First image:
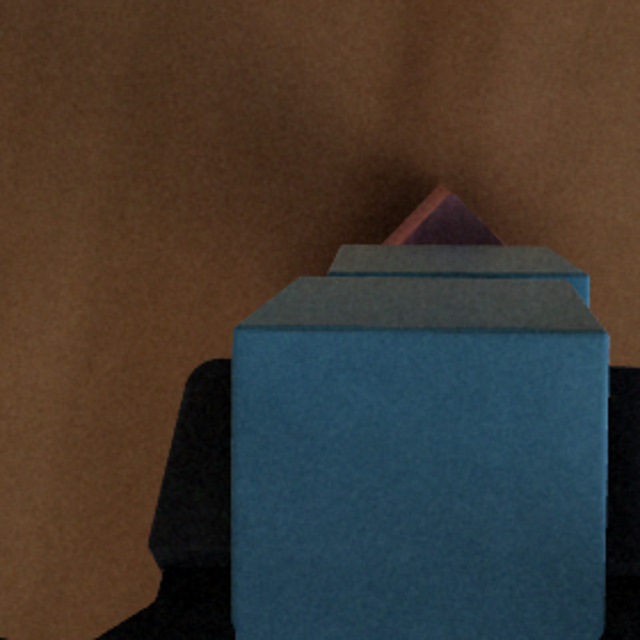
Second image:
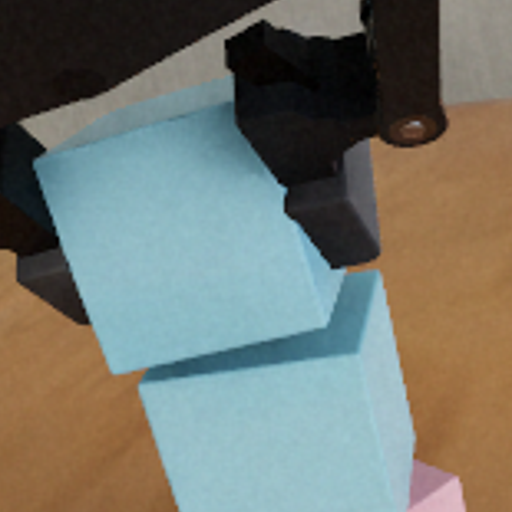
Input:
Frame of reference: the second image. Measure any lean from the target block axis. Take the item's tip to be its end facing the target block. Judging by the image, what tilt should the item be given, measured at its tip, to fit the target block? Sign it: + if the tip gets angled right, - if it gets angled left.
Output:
-4.4°
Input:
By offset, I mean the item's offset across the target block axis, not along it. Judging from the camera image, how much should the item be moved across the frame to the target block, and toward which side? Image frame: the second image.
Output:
3.0 mm toward the right
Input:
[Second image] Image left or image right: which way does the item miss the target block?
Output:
Image left
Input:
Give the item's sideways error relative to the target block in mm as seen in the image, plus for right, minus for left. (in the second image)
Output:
-3.0 mm
